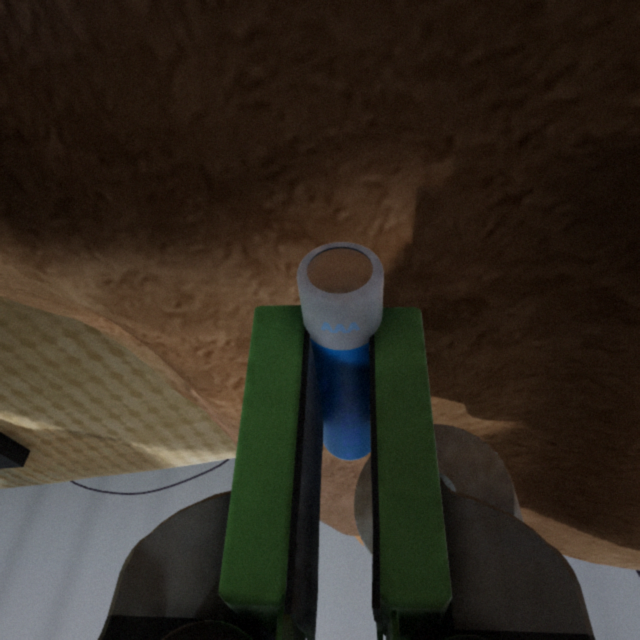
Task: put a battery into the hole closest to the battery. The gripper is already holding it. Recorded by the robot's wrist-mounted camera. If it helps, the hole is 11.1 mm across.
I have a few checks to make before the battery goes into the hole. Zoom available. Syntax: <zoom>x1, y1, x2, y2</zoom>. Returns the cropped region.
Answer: <zoom>200, 280, 550, 630</zoom>
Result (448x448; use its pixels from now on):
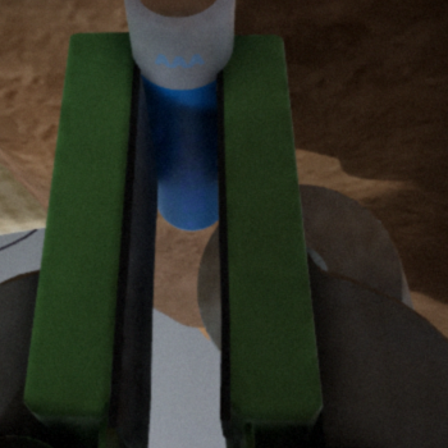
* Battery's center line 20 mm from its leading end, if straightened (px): (137, 132)
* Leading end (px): (191, 201)
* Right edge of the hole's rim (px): (328, 272)
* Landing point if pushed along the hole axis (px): (236, 259)
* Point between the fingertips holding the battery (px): (186, 87)
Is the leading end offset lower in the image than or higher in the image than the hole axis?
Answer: Higher
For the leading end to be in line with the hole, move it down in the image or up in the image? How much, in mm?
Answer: 4 mm down
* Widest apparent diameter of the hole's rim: 69 px
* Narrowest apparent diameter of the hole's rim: 68 px
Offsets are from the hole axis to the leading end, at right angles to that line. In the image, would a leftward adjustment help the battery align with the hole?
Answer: No
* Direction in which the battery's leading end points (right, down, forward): [0.07, 0.63, 0.77]
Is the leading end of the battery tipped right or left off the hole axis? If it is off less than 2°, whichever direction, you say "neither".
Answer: Left
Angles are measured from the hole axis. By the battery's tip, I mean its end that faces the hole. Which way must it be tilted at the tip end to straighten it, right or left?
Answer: right
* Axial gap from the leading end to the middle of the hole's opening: 23 mm
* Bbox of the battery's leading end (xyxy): [157, 170, 226, 235]
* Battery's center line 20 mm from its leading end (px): (187, 128)
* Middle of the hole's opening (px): (293, 277)
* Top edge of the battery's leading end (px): (190, 170)
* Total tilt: 18°
